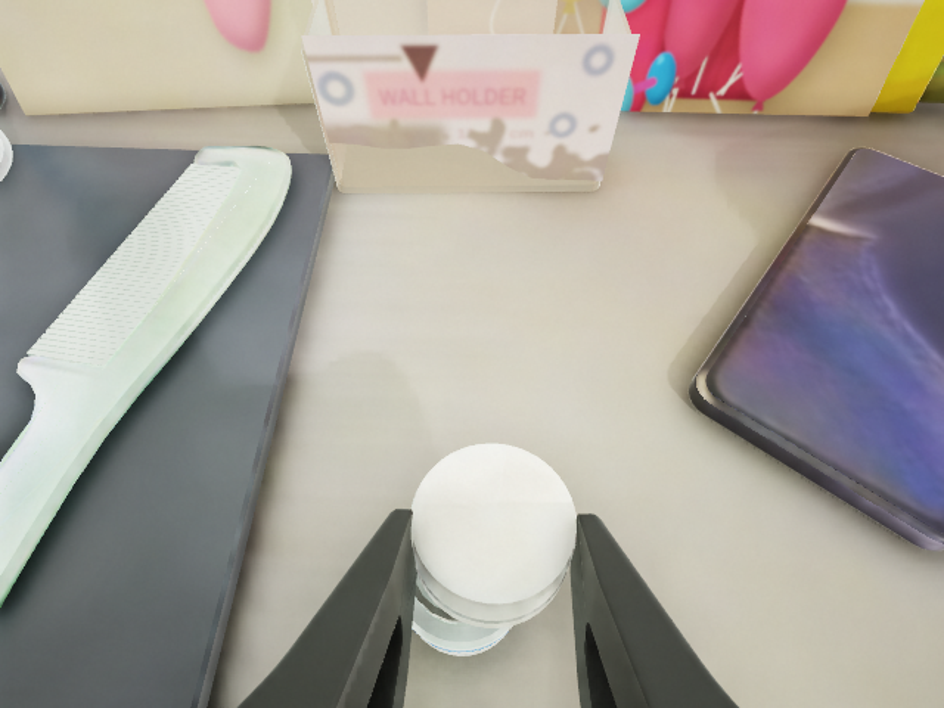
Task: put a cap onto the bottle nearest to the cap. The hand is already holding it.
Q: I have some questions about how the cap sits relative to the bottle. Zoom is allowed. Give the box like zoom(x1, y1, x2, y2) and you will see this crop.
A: zoom(360, 420, 630, 690)
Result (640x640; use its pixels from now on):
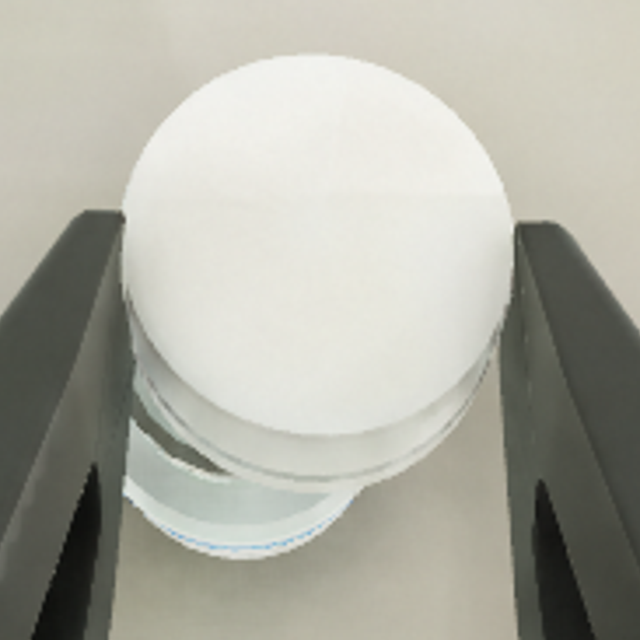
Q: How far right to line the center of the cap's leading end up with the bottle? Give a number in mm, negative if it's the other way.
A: -5.3
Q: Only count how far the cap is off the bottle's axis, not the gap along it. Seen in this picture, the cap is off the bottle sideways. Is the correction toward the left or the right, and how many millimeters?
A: Toward the left, 5.3 mm
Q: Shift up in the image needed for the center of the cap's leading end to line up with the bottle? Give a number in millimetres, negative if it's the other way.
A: -1.2
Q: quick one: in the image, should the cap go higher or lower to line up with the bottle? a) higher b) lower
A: b
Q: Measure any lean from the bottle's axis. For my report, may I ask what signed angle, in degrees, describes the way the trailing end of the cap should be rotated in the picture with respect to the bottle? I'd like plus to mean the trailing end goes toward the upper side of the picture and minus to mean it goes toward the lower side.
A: -7.4°
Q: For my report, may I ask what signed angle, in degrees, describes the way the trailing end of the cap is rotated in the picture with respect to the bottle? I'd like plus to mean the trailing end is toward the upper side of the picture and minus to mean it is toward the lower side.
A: +7.4°
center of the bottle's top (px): [240, 329]
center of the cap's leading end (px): [310, 289]
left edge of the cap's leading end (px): [126, 288]
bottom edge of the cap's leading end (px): [315, 492]
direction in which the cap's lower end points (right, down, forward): [-0.01, 0.64, 0.77]
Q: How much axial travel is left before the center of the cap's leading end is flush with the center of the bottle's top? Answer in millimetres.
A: Can't tell exactly when looking along the axis: about 1 to 13 mm. A look from the side would settle it.
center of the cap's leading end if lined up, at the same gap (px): [238, 306]
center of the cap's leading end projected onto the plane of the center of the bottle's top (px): [307, 312]
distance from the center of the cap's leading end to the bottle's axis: 5.5 mm
